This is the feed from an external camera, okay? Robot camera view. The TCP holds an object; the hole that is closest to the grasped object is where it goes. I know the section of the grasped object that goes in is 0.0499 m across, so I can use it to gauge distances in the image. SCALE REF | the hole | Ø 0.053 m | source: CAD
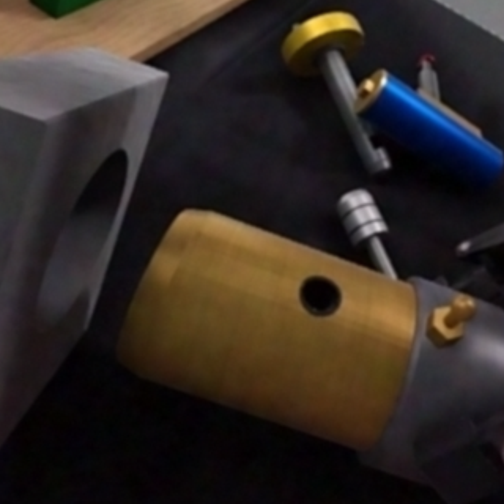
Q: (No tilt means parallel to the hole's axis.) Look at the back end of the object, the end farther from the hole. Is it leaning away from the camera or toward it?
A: Toward it
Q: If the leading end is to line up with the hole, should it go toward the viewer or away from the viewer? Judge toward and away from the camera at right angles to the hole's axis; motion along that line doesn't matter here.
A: toward
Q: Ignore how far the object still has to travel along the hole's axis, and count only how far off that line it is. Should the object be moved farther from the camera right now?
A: No
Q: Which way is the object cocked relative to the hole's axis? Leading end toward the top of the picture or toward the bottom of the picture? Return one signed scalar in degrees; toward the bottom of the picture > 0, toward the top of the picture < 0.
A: -3
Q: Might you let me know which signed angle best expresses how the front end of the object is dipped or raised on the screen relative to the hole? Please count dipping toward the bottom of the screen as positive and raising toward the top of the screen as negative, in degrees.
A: -3°
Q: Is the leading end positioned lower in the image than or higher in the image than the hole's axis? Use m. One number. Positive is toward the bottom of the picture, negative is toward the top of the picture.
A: +0.0067
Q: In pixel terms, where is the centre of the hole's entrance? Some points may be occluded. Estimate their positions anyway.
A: [87, 236]
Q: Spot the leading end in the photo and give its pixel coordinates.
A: [155, 281]
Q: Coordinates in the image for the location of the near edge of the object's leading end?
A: [141, 279]
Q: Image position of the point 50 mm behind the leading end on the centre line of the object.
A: [311, 336]
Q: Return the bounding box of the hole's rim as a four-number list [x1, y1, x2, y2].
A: [35, 148, 128, 332]
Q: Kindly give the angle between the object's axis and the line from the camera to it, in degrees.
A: 81°
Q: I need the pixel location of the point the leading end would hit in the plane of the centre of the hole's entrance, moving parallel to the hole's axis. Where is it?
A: [83, 261]
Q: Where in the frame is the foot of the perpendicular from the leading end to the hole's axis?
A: [161, 258]
